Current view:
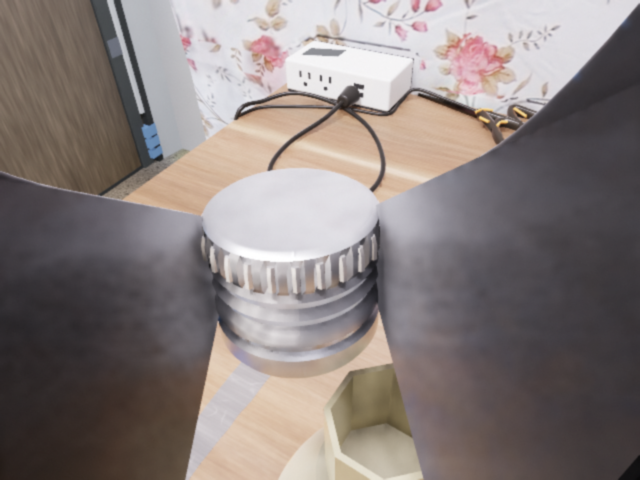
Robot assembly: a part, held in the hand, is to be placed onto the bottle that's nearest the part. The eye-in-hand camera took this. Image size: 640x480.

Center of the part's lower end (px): [299, 320]
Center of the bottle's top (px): [389, 419]
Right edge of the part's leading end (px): [377, 321]
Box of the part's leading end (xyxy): [222, 272, 377, 382]
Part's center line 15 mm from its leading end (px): [295, 264]
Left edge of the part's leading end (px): [224, 319]
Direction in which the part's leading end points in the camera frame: [0.04, 0.83, 0.56]
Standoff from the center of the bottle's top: 14.0 mm
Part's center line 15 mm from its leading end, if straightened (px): [296, 270]
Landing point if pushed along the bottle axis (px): [302, 358]
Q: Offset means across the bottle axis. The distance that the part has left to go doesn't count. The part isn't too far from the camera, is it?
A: Yes, it is.
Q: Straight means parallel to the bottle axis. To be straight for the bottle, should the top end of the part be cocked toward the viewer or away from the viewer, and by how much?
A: Toward the viewer, 7°
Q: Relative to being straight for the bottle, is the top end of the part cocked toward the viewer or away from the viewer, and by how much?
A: Away from the viewer, 7°
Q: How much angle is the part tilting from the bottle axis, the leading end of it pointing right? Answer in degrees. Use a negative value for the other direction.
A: 1
